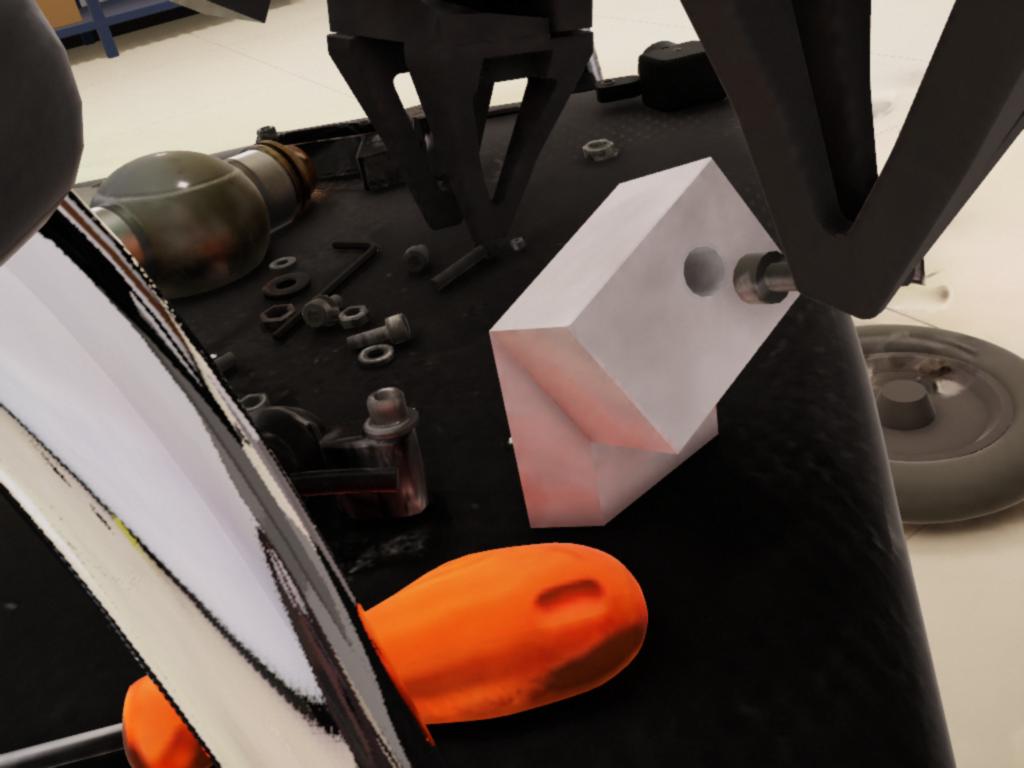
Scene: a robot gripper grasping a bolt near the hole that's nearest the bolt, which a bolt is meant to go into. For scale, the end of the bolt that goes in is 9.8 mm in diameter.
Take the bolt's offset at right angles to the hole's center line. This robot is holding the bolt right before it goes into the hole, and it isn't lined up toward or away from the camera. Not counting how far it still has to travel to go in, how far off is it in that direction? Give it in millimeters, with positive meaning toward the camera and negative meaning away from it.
+1.2 mm
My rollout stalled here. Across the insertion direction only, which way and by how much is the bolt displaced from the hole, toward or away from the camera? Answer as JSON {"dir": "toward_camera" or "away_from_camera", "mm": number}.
{"dir": "toward_camera", "mm": 1.2}
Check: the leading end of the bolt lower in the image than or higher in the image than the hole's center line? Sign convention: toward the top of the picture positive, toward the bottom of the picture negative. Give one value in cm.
-0.25
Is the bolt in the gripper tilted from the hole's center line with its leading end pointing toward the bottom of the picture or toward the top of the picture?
up
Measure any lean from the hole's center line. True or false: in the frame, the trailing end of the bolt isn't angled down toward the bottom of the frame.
False
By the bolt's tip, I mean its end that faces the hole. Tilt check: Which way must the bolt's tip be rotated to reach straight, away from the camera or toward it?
The tip must be rotated 7° away from the camera.
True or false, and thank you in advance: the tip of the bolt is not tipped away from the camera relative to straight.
True
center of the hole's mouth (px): (704, 271)
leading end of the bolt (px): (749, 278)
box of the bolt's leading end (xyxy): [730, 253, 766, 304]
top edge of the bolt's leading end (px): (747, 252)
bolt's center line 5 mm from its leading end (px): (769, 277)
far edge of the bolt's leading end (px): (766, 276)
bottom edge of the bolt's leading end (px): (750, 304)
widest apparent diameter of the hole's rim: 51 px
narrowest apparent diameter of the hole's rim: 40 px
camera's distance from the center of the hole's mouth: 20.0 cm
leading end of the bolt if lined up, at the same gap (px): (752, 265)
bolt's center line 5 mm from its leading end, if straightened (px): (767, 276)
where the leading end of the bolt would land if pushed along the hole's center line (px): (700, 284)
